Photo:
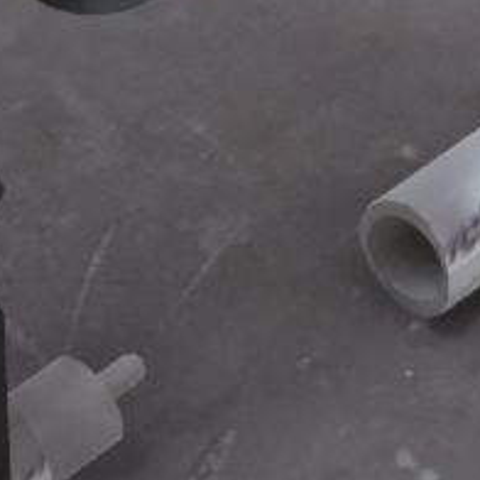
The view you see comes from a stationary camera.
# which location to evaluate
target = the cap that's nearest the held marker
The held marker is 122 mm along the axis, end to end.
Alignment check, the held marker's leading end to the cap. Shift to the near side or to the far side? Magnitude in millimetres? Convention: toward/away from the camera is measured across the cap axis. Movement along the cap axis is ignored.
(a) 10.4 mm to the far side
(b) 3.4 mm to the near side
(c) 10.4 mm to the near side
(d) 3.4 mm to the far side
d
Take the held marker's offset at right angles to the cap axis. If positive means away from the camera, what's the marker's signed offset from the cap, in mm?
-3.4 mm
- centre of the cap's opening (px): (405, 257)
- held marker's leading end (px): (141, 361)
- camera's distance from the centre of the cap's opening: 59.9 cm
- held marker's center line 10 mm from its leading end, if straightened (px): (70, 409)
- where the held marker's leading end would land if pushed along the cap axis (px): (379, 195)
